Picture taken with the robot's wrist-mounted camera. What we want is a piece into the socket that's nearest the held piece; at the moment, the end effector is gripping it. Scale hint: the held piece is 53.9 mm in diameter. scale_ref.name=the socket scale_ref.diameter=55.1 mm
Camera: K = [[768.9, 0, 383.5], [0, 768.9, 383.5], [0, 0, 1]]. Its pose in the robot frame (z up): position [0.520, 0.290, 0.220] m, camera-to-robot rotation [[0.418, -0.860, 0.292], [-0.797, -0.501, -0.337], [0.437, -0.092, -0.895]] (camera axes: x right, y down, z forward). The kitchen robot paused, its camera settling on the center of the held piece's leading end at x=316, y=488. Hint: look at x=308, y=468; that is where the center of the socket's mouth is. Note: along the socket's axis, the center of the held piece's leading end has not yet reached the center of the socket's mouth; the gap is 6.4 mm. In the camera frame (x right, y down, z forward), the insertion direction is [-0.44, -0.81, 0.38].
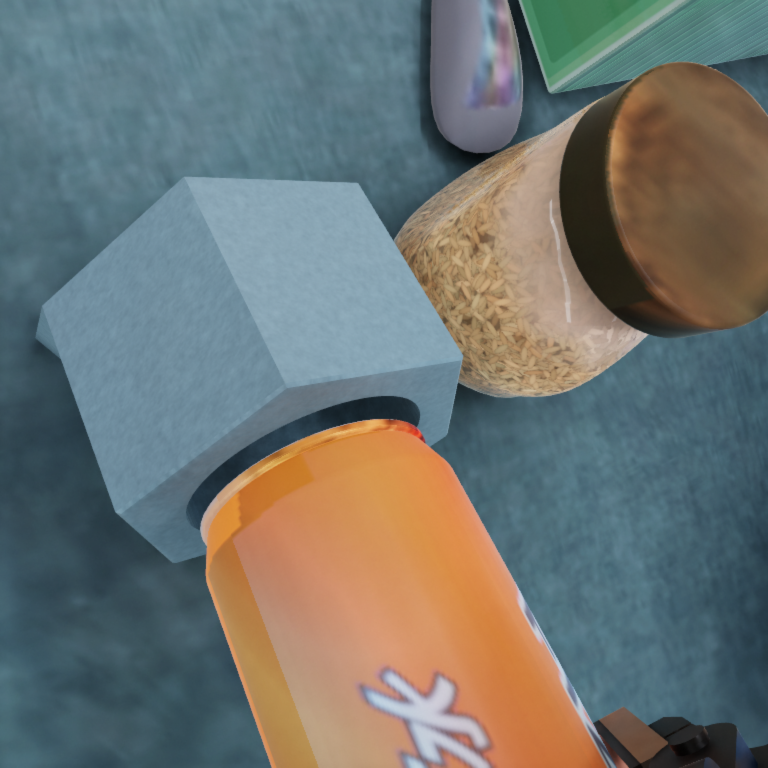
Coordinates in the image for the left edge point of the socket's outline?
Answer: x=191, y=525
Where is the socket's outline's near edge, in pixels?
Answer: x=287, y=423
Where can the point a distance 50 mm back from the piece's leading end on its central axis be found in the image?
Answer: x=422, y=723
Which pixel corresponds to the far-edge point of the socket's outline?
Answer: x=324, y=502
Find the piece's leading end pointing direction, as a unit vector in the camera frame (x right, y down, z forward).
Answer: [-0.42, -0.79, 0.45]
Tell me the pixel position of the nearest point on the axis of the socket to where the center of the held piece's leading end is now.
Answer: x=320, y=494
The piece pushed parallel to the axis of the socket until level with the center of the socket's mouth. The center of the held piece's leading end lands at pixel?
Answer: x=303, y=462
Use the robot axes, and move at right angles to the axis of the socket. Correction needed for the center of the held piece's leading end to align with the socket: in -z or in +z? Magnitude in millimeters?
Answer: -z, 4.2 mm
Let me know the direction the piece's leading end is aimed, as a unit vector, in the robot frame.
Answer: [0.63, 0.58, -0.51]
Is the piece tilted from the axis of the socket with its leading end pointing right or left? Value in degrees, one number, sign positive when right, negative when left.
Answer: 1
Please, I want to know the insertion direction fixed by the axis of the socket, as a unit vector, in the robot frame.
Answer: [0.62, 0.63, -0.46]
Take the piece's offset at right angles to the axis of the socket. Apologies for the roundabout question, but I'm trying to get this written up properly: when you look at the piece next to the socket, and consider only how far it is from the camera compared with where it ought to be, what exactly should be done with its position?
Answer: Move it farther from the camera
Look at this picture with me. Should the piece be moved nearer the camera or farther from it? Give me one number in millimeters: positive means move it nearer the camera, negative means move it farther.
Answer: -5.2 mm
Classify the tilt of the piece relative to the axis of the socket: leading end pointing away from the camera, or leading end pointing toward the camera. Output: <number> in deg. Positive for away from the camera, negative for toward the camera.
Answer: 4
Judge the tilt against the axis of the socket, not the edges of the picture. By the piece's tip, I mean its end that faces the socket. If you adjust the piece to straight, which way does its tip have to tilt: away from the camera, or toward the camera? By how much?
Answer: Toward the camera, 4 degrees
